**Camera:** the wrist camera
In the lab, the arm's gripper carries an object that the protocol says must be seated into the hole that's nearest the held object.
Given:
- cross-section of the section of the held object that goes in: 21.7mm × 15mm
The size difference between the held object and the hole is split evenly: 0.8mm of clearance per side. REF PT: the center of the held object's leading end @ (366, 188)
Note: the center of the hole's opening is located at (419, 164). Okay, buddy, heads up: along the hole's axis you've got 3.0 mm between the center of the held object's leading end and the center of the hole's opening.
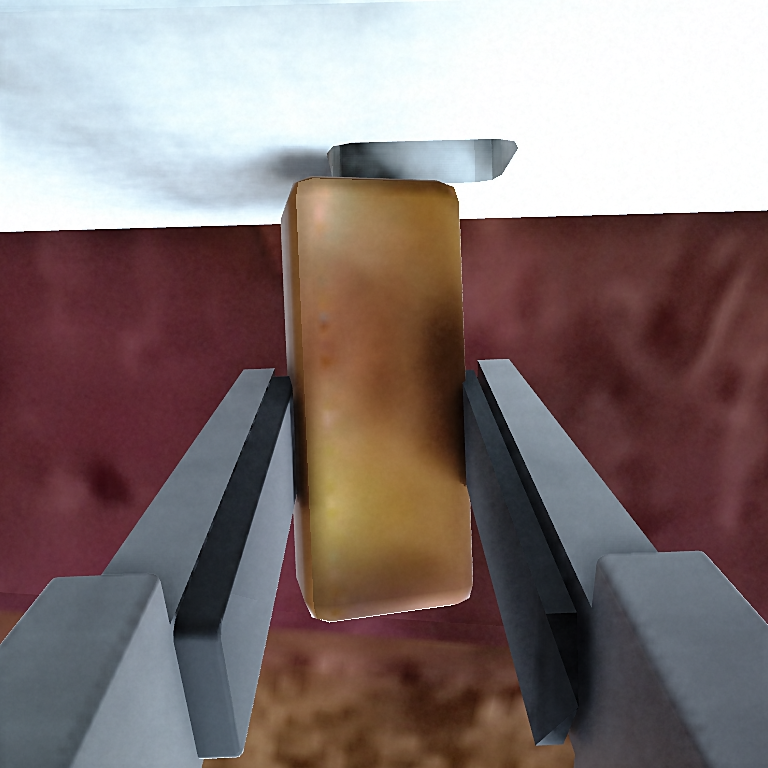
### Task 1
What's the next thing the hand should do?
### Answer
Turn the object 13.6 degrees anticlockwise, as seen from its tail end. Move the object 7.0 mm to the right and 0.6 mm away from the viewer. Then slide it straight in.
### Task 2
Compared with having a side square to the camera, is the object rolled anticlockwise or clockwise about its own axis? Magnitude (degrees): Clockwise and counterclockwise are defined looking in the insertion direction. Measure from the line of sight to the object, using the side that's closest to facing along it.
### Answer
13.2 degrees clockwise
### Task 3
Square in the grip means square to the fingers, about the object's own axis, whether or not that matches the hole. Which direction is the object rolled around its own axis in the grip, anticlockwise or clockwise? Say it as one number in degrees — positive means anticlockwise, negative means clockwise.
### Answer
-13.8
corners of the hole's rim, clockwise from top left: (324, 143), (524, 137), (497, 181), (334, 186)
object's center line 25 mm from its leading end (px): (375, 382)
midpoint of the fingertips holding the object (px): (378, 413)
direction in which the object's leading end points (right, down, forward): [-0.04, -1.00, -0.03]
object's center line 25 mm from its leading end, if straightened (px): (372, 382)
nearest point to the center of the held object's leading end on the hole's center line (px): (420, 188)
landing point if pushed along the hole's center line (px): (366, 165)
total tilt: 0.9 degrees
